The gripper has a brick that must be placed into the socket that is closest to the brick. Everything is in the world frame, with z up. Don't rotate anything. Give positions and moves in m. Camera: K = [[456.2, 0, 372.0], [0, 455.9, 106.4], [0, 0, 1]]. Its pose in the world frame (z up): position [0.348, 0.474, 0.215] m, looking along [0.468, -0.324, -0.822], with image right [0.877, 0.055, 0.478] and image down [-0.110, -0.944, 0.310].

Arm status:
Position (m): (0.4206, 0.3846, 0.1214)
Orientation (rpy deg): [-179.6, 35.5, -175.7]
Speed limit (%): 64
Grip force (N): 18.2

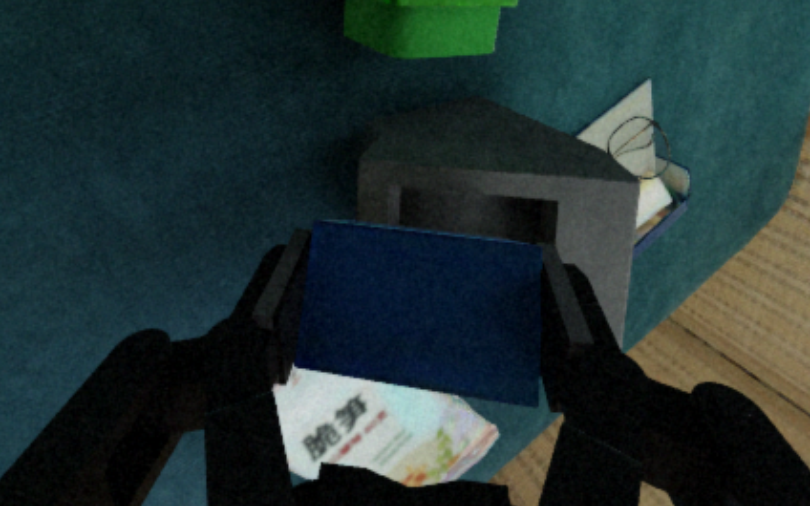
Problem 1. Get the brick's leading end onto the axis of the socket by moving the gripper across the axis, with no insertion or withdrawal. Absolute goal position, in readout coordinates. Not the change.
(0.4355, 0.3964, 0.1320)
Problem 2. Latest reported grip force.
18.2 N
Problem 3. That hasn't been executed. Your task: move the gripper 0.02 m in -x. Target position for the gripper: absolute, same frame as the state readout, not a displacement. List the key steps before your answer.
Now at (0.4206, 0.3846, 0.1214)
Move by (-0.0200, 0.0000, 0.0000)
x: 0.4206 - 0.0200 = 0.4006
y: 0.3846 + 0.0000 = 0.3846
z: 0.1214 + 0.0000 = 0.1214
Answer: (0.4006, 0.3846, 0.1214)
